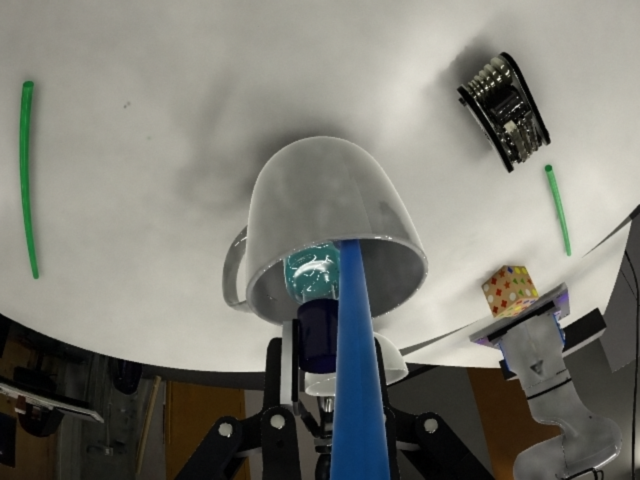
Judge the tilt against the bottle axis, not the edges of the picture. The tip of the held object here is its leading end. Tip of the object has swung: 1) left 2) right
2

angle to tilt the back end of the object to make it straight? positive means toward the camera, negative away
-5°

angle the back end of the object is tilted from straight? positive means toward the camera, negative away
+5°

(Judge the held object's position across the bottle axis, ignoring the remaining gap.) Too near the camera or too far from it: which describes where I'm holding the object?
Too near the camera.

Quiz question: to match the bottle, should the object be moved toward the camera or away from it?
Away from it
